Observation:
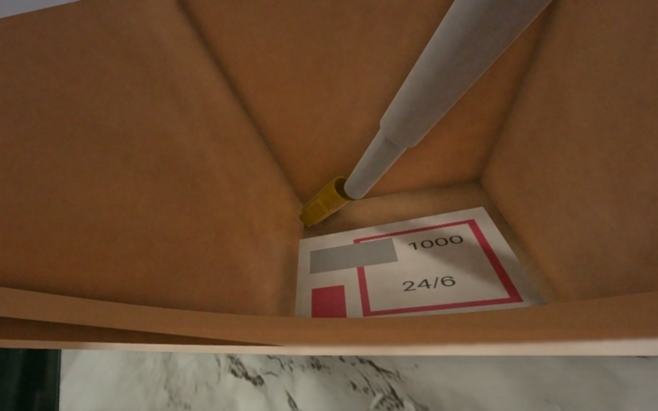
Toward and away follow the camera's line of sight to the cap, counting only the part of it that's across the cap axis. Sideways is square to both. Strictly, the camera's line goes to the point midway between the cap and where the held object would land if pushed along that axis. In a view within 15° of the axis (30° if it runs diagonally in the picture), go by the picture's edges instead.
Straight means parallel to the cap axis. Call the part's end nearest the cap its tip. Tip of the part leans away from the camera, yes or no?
Yes
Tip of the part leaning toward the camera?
No
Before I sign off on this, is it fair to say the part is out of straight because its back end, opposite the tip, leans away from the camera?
No
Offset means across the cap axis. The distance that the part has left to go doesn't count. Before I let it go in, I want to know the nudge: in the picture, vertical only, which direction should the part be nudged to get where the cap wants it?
Up
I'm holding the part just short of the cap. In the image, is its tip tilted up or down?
Down
